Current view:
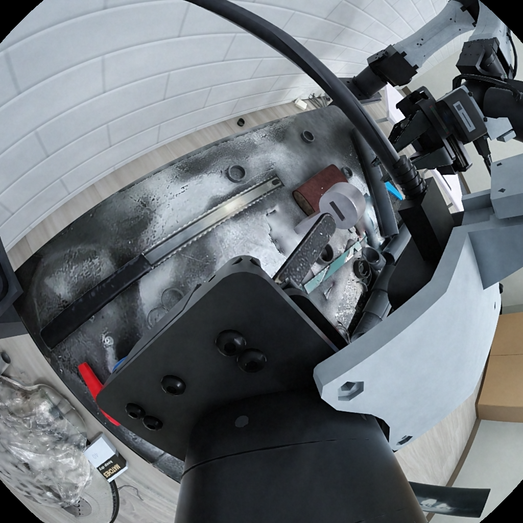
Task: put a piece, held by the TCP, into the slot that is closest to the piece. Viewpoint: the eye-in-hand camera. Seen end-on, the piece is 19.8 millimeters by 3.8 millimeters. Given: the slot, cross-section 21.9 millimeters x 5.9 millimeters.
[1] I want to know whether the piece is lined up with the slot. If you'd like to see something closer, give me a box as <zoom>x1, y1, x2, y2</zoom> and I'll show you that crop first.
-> <zoom>270, 180, 380, 290</zoom>
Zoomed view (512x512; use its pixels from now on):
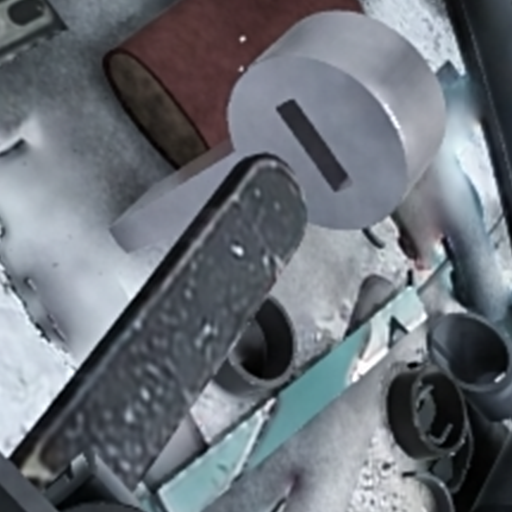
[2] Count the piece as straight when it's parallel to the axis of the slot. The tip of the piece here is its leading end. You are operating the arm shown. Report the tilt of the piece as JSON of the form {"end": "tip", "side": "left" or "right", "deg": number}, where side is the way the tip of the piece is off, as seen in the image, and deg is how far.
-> {"end": "tip", "side": "left", "deg": 5}
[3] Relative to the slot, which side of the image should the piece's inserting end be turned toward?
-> Right
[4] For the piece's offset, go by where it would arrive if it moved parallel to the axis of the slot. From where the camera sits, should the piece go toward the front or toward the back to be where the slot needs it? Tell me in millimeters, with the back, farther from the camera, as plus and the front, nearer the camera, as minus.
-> +4.1 mm
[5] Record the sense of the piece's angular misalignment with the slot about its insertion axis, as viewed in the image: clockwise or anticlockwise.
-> clockwise
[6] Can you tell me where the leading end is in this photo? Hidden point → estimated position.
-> (288, 175)
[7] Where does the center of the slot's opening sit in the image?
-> (314, 146)
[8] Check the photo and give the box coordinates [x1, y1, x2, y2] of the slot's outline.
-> [274, 97, 354, 193]
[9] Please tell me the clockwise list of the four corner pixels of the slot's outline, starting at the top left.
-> (274, 107), (293, 97), (354, 184), (334, 193)
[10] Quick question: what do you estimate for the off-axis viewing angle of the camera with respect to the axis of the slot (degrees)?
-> 42 degrees
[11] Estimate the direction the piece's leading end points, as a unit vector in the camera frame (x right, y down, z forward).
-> [0.58, -0.68, 0.46]
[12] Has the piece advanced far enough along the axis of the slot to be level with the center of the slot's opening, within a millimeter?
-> No
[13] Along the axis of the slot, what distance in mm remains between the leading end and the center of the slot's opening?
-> 16.0 mm
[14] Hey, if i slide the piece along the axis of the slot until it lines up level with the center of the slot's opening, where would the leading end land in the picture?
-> (325, 135)
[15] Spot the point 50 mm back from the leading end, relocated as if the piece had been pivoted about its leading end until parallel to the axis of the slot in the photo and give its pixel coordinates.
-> (145, 332)
